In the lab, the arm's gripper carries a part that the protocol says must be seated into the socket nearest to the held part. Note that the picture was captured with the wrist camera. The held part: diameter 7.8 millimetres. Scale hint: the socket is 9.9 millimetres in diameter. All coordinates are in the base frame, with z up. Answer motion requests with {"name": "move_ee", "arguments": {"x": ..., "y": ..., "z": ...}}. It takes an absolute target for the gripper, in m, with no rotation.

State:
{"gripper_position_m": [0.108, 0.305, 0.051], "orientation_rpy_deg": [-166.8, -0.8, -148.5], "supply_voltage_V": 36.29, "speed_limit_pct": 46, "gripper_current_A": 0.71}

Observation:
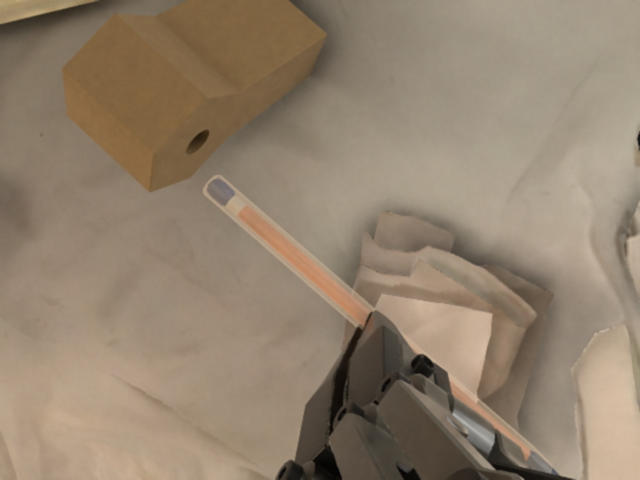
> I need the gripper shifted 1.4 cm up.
{"name": "move_ee", "arguments": {"x": 0.108, "y": 0.305, "z": 0.065}}
